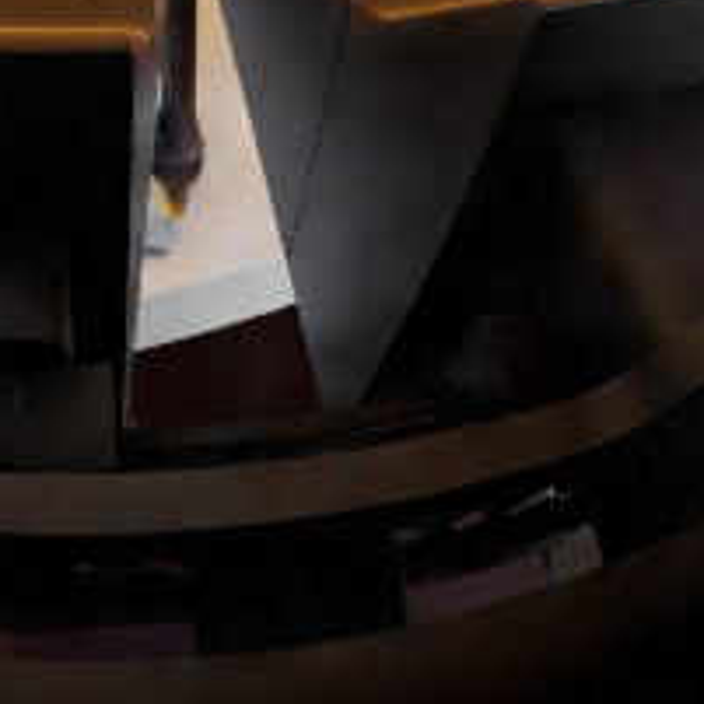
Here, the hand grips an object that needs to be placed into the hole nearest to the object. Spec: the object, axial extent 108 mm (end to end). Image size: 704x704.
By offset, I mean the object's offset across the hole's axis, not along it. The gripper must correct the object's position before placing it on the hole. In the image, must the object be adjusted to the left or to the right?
To the left
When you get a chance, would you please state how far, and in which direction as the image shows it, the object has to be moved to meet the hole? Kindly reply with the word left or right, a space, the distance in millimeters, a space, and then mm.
left 4 mm
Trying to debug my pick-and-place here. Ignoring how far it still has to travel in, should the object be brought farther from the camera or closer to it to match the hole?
Closer
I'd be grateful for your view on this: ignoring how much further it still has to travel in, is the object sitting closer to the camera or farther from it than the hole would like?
farther
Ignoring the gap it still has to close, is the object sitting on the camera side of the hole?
No
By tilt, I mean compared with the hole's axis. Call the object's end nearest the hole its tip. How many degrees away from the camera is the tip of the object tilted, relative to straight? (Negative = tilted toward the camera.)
-20.8°
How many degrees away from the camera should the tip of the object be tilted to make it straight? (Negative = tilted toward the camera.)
20.8°
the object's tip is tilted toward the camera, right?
yes
